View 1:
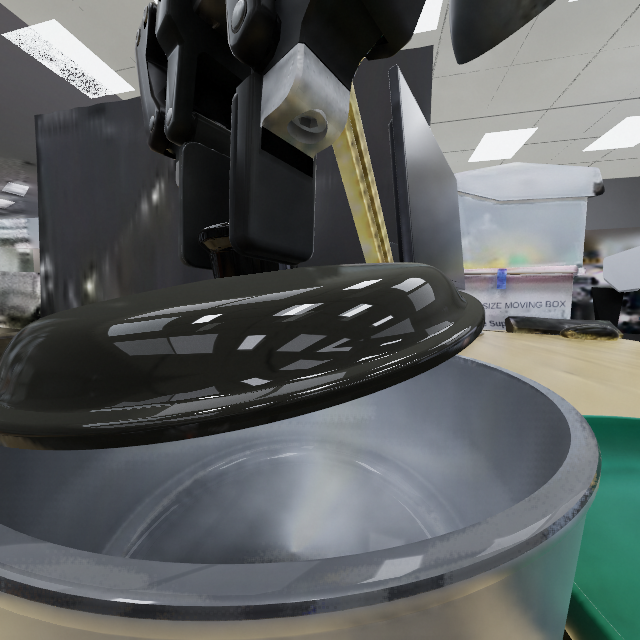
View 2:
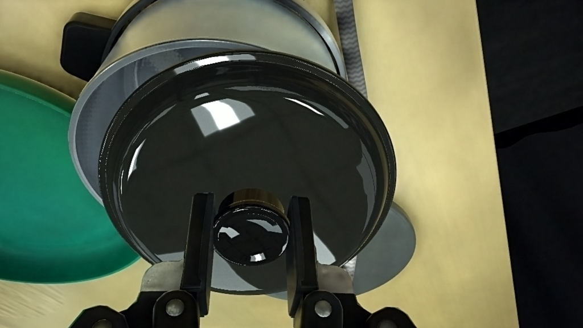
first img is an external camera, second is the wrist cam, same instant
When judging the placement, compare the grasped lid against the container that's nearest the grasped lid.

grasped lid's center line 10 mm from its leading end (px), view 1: (260, 288)
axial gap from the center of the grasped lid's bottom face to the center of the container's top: 12.6 mm
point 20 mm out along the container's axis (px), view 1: (295, 296)
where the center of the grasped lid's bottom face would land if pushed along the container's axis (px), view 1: (265, 357)
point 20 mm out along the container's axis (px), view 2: (215, 204)
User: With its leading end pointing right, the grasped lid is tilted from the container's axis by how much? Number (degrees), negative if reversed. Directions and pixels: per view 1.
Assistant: 9
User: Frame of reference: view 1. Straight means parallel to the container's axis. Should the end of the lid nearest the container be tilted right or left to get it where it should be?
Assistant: left
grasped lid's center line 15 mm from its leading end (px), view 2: (251, 214)
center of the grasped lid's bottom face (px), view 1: (265, 318)
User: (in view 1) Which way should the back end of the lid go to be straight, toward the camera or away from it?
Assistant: Away from the camera, by 7°.
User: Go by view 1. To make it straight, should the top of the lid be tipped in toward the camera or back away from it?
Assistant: It should be tipped 7 degrees back away from the camera.
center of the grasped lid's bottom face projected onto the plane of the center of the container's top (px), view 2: (252, 170)
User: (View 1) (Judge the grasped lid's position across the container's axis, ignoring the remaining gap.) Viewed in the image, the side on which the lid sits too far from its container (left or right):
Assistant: Left
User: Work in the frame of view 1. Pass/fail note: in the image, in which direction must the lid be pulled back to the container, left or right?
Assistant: Right
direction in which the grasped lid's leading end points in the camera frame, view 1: [0.13, 0.97, 0.21]
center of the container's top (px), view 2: (219, 169)
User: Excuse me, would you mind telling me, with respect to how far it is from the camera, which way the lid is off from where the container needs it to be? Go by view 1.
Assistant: Too far from the camera
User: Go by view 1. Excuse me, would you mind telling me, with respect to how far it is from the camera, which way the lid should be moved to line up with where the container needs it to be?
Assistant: Nearer the camera
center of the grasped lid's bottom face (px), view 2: (251, 191)
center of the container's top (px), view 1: (295, 364)
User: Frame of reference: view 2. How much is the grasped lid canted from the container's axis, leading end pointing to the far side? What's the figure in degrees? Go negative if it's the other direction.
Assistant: 12
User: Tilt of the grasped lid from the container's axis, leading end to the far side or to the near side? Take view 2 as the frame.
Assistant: far side
